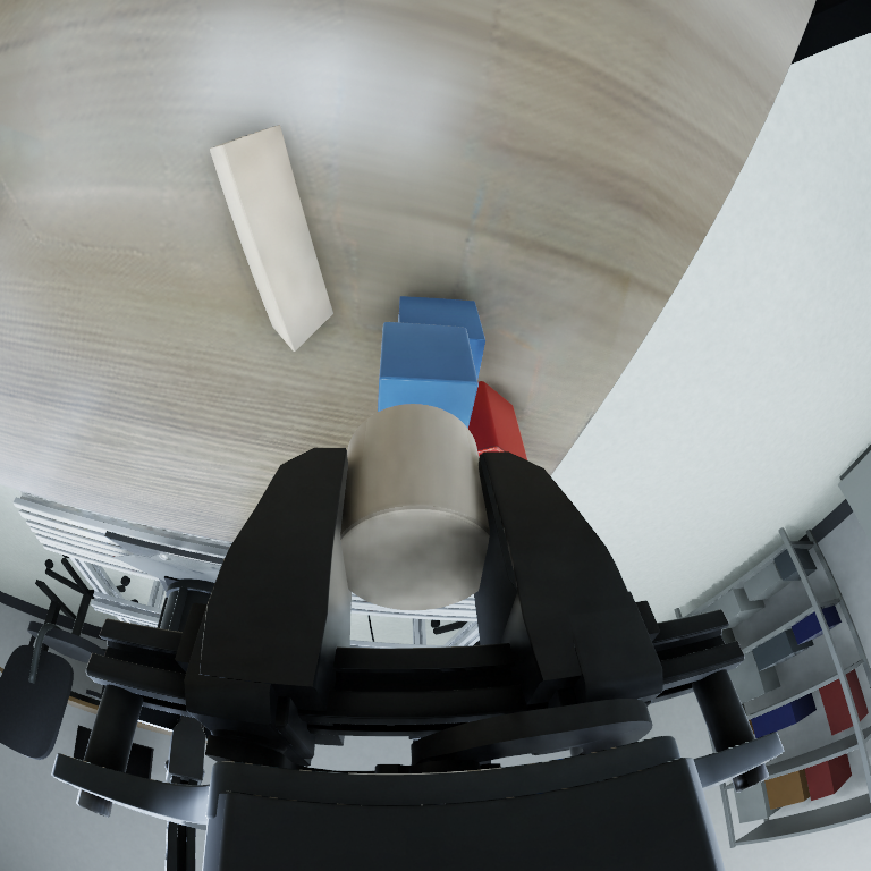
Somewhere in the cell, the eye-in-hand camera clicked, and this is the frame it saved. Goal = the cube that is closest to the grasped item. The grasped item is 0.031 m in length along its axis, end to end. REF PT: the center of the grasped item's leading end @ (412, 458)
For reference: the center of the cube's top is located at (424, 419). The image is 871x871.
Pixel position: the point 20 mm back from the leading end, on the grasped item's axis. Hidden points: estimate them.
(414, 523)
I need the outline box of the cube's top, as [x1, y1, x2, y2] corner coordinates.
[375, 377, 480, 454]
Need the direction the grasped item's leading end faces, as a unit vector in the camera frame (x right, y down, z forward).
[-0.06, -0.57, 0.82]
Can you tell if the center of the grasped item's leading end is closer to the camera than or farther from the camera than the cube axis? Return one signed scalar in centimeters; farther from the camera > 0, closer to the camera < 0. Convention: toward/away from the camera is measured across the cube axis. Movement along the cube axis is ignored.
-1.34
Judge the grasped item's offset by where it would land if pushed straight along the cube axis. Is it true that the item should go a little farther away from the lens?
Yes
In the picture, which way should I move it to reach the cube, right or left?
right
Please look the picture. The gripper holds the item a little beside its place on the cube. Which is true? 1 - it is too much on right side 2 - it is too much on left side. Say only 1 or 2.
2
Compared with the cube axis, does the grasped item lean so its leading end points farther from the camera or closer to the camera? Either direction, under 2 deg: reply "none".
Farther
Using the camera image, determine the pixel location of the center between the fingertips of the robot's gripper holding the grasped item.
(413, 493)
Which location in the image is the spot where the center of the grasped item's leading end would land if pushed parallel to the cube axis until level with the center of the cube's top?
(410, 383)
